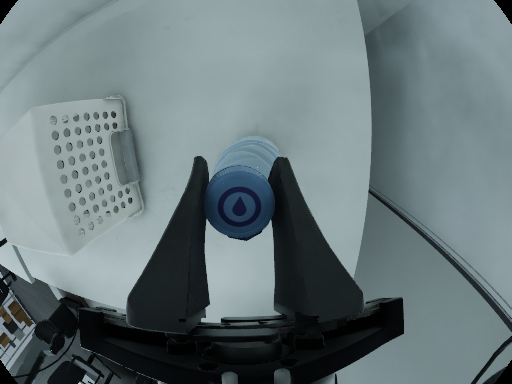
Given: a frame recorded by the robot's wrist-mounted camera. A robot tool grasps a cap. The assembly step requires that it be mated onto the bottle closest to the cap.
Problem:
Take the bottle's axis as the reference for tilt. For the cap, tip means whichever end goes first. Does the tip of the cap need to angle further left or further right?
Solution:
Further right

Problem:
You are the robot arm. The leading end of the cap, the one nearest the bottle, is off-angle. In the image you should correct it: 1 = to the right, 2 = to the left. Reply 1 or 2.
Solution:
1

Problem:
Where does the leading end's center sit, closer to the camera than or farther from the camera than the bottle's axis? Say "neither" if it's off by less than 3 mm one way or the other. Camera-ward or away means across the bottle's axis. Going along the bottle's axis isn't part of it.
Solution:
Closer

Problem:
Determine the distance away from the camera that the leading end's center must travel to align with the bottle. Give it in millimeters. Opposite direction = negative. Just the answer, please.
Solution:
+13.2
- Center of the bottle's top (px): (240, 220)
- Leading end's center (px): (238, 196)
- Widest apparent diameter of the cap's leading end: 65 px
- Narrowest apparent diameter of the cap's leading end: 61 px
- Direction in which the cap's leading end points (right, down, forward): [-0.10, -0.32, 0.94]
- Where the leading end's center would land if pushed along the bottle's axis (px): (239, 194)
